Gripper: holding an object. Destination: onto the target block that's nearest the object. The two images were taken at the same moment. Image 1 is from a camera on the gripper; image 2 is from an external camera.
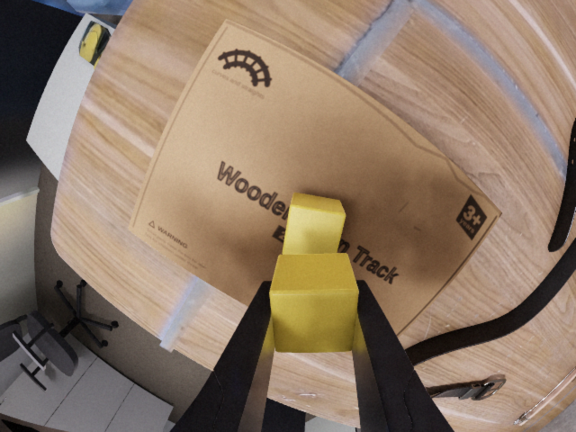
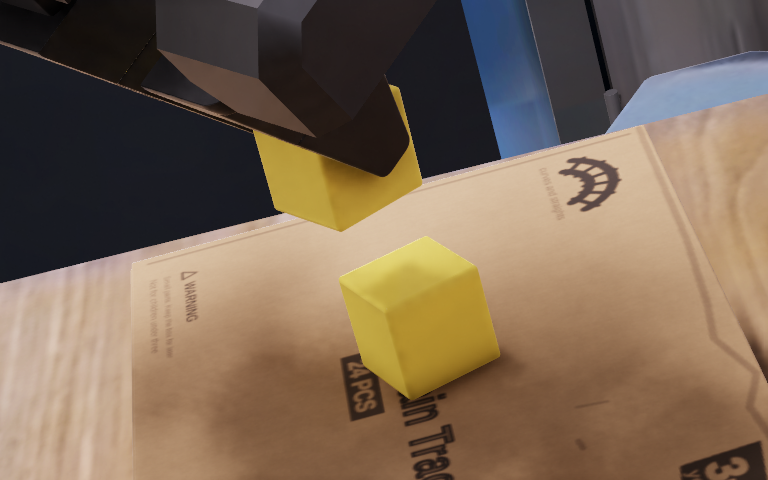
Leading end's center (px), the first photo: [313, 282]
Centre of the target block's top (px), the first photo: [313, 235]
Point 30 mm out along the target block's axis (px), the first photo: [313, 268]
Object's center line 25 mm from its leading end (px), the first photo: [314, 325]
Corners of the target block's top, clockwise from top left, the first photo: [289, 203], [347, 214], [334, 264], [281, 255]
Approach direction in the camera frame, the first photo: [0.08, -0.31, 0.95]
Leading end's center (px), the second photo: [349, 198]
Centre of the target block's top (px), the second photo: [406, 271]
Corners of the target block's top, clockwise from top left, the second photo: [335, 276], [427, 233], [478, 265], [384, 310]
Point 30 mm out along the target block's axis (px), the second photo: [375, 158]
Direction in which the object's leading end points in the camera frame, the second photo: [0.23, 0.87, 0.44]
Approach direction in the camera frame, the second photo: [0.24, 0.87, 0.43]
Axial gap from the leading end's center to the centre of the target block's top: 24.5 mm
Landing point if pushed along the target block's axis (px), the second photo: [375, 289]
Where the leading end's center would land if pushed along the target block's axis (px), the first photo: [313, 254]

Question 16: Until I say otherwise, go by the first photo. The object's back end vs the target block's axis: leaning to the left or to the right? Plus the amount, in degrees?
Right, 1°

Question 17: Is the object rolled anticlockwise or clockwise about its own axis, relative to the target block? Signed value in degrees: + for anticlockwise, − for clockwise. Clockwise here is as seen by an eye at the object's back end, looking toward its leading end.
12

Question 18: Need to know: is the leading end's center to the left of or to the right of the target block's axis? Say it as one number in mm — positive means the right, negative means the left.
-0.2

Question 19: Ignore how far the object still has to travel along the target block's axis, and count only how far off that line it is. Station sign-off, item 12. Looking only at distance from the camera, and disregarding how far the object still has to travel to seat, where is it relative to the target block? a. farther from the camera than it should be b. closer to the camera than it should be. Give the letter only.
a

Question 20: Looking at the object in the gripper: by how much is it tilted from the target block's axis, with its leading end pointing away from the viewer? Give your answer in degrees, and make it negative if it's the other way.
1

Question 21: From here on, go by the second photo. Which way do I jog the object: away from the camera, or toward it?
away
